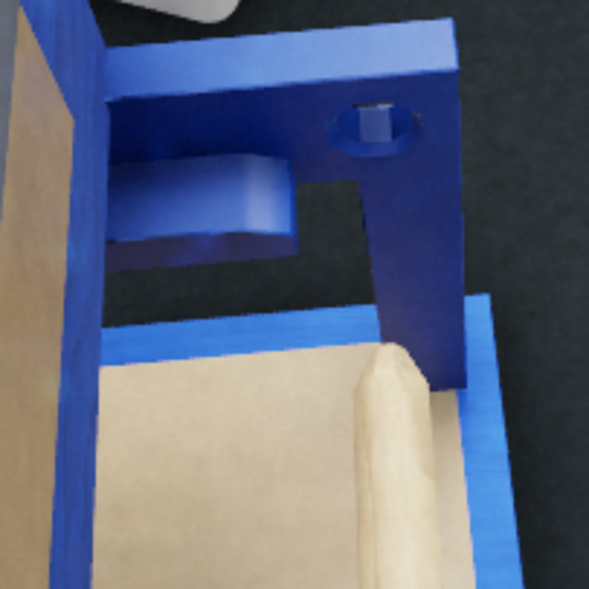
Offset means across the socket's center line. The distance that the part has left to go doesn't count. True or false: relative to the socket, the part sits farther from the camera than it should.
False

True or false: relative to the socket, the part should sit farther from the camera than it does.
True

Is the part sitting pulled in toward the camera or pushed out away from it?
Pulled in toward the camera, 6.2 mm.

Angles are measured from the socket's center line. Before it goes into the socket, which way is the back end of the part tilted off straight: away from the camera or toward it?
The back end is tilted 15° toward the camera.
